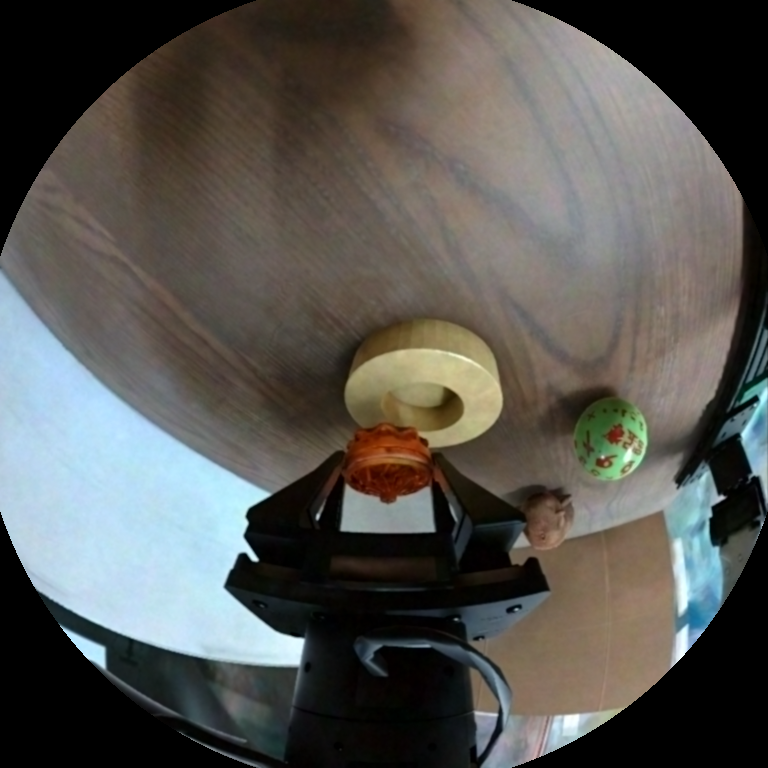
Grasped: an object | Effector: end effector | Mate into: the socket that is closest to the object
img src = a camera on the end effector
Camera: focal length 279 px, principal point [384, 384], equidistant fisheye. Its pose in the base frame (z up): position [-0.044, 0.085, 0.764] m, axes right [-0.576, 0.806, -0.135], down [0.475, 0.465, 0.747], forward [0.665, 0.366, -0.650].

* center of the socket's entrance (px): [422, 409]
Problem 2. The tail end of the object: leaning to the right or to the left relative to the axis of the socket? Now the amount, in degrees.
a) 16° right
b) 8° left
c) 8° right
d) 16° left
c
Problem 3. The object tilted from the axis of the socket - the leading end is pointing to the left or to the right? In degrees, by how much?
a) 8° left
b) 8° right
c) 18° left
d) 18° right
a
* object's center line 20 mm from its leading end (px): [388, 475]
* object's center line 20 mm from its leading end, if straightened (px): [383, 476]
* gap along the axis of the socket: 0.026 m
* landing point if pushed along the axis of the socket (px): [392, 412]
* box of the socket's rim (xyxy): [381, 381, 464, 431]
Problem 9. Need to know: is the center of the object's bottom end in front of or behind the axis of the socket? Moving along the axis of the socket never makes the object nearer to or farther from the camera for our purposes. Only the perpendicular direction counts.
behind
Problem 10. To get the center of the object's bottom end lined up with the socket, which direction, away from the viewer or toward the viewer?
toward
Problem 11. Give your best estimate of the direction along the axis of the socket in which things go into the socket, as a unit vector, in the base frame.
[0.00, 0.00, -1.00]
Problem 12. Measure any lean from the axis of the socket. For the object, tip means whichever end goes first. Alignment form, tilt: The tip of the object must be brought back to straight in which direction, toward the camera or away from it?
The tip must be brought back 4° toward the camera.
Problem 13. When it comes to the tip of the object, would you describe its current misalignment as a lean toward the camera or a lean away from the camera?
Away
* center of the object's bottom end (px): [387, 446]
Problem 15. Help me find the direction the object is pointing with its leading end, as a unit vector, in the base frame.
[0.14, -0.07, -0.99]
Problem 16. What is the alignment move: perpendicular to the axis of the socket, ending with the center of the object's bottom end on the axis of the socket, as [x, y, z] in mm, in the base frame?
[-16.0, 12.2, 0.0]
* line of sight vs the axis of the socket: 54°
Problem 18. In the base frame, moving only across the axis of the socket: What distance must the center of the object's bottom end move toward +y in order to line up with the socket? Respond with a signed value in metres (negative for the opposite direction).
0.012
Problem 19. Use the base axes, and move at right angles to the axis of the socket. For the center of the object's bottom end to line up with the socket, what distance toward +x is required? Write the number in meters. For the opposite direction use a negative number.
-0.016
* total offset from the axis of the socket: 0.020 m
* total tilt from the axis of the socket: 9°
